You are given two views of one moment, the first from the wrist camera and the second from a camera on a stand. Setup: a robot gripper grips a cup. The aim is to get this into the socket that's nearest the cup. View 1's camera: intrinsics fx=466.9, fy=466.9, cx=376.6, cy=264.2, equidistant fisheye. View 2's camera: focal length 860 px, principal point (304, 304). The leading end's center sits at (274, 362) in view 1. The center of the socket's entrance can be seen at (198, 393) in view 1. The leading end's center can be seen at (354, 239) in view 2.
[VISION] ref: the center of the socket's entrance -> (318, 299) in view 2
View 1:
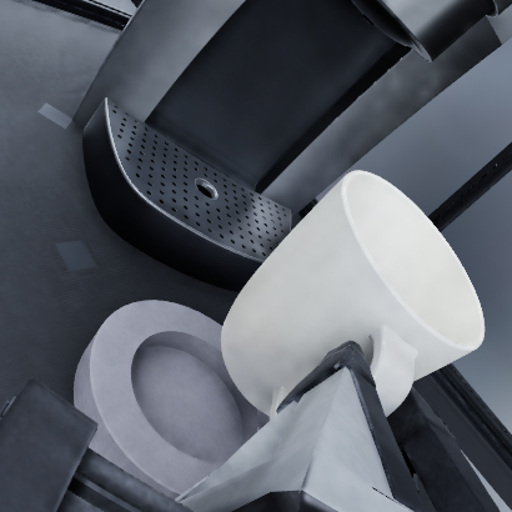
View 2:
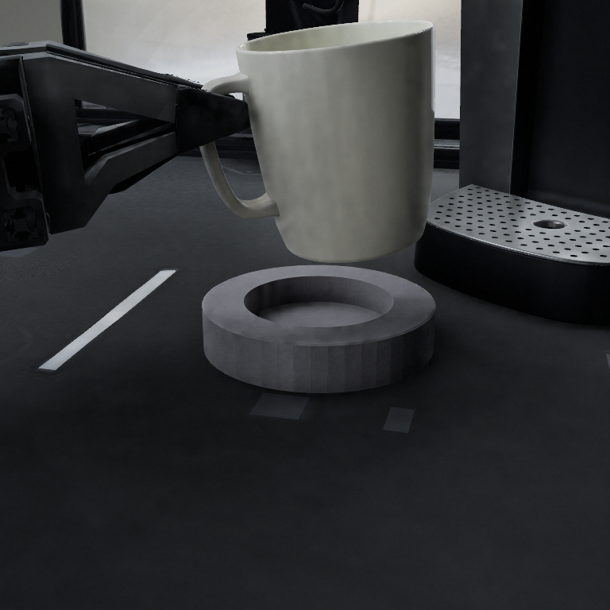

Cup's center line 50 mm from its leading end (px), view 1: (350, 306)
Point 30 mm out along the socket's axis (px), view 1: (233, 359)
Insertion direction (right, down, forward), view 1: [-0.71, 0.63, 0.30]
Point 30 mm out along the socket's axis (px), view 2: (319, 237)
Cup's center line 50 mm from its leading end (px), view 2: (343, 126)
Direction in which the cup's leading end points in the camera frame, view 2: [0.12, 0.91, 0.39]
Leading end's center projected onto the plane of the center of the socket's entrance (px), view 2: (353, 310)
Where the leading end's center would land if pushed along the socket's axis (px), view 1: (233, 398)

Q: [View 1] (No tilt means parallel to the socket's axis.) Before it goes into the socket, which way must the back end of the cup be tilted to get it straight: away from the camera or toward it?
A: The back end must be tilted 7° away from the camera.

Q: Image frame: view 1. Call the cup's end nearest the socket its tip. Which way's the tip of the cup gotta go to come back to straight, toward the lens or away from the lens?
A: Toward

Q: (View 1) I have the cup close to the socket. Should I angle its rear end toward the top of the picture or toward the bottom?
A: Top

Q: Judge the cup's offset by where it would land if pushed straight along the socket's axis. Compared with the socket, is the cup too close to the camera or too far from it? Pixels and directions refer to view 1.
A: Too far
